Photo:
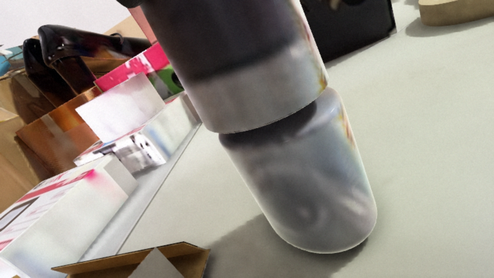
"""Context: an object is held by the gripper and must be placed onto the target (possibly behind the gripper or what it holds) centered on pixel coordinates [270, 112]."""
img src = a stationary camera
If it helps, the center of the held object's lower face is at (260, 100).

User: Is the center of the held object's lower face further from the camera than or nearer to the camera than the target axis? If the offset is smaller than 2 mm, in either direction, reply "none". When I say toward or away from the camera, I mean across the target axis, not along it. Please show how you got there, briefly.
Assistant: Bottom at (260, 100), target at (270, 112)
Gap along the axis ≈ 5.4 mm
Pushed straight on, it lands at (266, 113)
Its miss has a component of 1.1 px further from the camera
Scale that way ≈ 1.02 px/mm
Offset = 1.1 / 1.02 = 1.1 mm
=> none

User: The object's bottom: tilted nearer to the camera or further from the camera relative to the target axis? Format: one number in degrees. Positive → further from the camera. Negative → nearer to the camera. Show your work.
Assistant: If it were straight, the object would be seen about 73° from end-on
It's seen about 72° from end-on
Its top leans 73 - 72 = 1° nearer to the camera, so its bottom points further from the camera
=> 1

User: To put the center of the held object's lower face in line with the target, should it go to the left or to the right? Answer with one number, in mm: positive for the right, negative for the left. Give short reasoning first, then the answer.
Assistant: Bottom at (260, 100), target at (270, 112)
Gap along the axis ≈ 5.4 mm
Pushed straight on, it lands at (266, 113)
Its miss has a component of 4.4 px to the left
Scale that way ≈ 2.89 px/mm
Offset = 4.4 / 2.89 = 1.5 mm
=> 1.5

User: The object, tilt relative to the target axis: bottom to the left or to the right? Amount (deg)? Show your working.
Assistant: Bottom at (260, 100)
30 mm back along its center line: (217, 12)
If it were straight, that would be at (216, 12)
The difference has a component of 1.2 px to the right
At about 3.42 px/mm, that's 1.2 / 3.42 = 0.4 mm
Its top leans asin(0.4 / 30) = 1° that way, so its bottom points to the left
=> 1° left
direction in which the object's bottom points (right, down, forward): [0.43, 0.80, 0.41]
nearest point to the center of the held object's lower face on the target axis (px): (264, 98)
